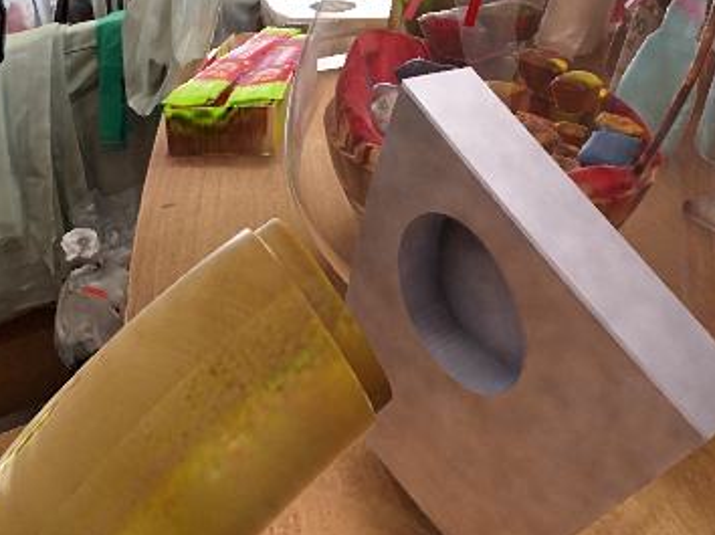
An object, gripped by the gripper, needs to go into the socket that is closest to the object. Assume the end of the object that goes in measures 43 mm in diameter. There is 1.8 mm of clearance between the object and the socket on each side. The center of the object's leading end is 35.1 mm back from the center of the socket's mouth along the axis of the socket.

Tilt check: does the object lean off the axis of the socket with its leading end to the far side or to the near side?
near side

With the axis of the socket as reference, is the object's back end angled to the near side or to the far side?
far side

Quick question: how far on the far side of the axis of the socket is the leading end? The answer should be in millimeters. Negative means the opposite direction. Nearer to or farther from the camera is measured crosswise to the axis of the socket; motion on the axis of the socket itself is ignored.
-15

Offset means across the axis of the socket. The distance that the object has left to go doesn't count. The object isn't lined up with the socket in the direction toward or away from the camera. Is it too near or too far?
Too near

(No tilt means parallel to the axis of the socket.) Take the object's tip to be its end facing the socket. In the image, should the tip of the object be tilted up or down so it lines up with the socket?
down

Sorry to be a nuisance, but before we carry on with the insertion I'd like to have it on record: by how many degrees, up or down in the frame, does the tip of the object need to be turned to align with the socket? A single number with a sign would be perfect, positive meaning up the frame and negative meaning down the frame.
-9.0°
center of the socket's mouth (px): [454, 308]
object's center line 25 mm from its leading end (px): [224, 400]
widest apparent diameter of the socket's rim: 197 px
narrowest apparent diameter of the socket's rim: 103 px
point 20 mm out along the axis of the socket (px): [387, 346]
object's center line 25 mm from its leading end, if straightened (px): [213, 379]
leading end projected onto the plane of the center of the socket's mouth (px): [465, 244]
